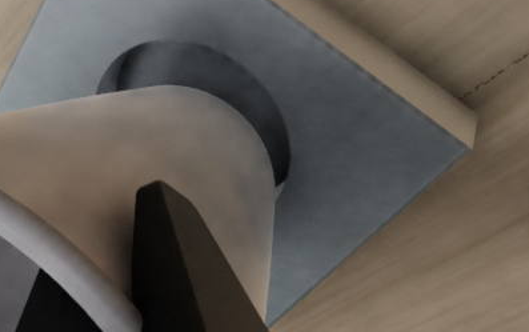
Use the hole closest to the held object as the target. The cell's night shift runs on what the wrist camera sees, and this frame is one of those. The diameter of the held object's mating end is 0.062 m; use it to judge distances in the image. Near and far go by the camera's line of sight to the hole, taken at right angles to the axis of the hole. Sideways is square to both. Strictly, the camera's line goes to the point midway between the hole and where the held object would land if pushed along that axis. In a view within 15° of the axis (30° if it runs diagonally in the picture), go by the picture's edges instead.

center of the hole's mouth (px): (185, 137)
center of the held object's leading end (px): (182, 175)
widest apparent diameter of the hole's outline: 213 px
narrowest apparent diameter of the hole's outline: 168 px
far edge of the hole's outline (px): (137, 198)
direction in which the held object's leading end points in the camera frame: [0.42, -0.25, 0.87]
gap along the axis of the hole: 6.8 mm
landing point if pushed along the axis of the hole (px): (191, 164)
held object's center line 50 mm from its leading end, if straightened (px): (99, 280)
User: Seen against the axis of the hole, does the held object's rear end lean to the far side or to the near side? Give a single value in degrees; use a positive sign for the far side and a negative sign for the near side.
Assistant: -9
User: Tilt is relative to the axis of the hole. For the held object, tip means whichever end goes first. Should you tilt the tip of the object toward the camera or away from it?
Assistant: toward
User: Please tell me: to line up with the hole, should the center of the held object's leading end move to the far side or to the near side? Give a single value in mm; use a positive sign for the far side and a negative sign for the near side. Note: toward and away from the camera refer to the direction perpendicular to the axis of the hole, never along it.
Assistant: -6.5
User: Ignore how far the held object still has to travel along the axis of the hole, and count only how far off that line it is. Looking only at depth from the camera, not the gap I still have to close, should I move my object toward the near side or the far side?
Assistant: Toward the near side.
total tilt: 9°
